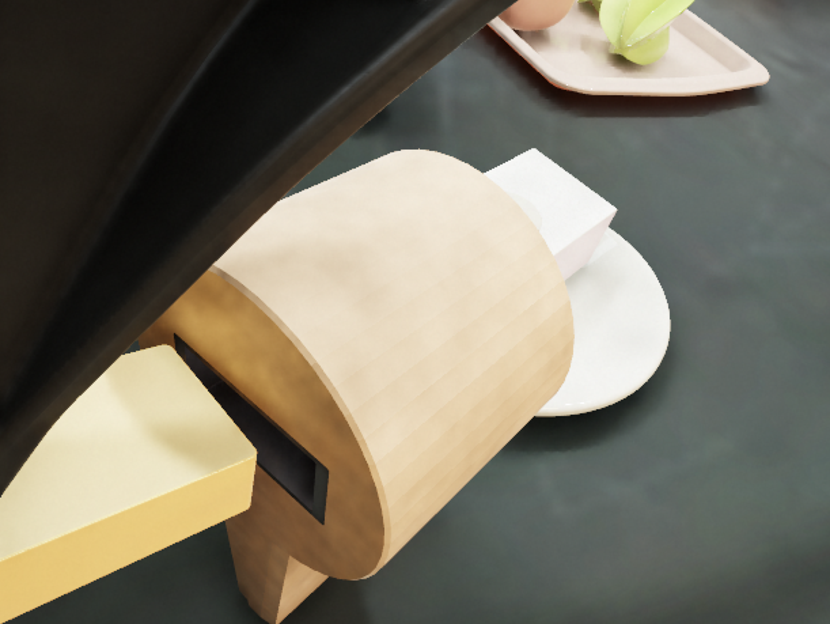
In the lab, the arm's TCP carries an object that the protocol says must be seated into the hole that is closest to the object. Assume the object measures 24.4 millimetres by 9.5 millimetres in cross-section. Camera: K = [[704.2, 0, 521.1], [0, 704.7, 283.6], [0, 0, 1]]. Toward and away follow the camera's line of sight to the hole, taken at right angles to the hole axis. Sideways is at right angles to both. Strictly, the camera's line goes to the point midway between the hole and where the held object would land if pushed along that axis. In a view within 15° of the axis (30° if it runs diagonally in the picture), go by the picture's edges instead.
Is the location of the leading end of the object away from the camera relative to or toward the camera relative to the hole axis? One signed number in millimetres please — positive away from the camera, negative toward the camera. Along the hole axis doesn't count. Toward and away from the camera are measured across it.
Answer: -2.2
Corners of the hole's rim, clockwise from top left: [184, 345], [316, 463], [312, 511], [190, 398]
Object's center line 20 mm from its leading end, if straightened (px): [53, 521]
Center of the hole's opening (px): [248, 428]
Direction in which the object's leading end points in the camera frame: [0.66, -0.20, 0.73]
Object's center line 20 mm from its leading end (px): [35, 482]
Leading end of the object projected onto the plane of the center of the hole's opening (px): [238, 403]
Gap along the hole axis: 4.4 mm

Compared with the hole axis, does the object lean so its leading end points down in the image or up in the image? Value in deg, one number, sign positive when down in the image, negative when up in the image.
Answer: 14

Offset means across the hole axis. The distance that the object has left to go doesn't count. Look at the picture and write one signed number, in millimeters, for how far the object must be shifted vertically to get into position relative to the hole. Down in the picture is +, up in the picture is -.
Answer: +3.7 mm

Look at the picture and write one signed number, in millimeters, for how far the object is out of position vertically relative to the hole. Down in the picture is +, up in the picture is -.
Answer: -3.7 mm

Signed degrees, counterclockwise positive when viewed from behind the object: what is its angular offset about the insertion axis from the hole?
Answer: +5

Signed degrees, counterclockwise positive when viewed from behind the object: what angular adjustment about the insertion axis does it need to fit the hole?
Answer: -5
